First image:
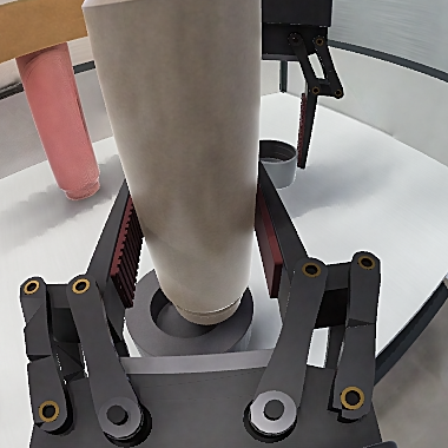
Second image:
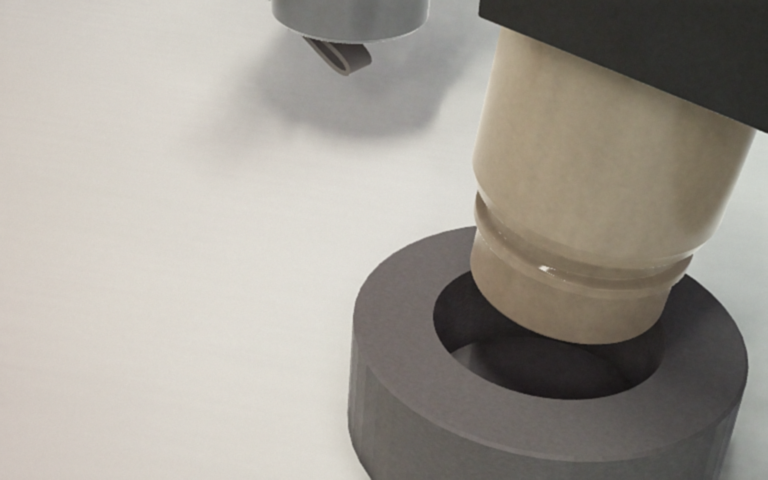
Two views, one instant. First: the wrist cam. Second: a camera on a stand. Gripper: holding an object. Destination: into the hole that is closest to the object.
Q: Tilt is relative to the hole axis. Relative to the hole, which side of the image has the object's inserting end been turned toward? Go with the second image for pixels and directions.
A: Left
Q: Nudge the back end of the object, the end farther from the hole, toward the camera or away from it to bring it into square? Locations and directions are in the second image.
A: Away from it
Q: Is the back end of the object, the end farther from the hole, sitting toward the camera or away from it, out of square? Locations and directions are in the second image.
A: Toward the camera
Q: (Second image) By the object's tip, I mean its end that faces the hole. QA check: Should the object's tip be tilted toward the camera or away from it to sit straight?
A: The tip should be tilted 4° toward the camera.
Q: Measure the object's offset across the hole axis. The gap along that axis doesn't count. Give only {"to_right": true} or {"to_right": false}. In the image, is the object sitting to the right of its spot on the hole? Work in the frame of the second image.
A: {"to_right": true}
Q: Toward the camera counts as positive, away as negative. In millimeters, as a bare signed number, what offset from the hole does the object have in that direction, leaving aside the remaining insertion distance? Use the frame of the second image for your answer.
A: -14.3
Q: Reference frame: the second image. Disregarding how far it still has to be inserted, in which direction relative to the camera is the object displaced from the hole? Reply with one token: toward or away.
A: away
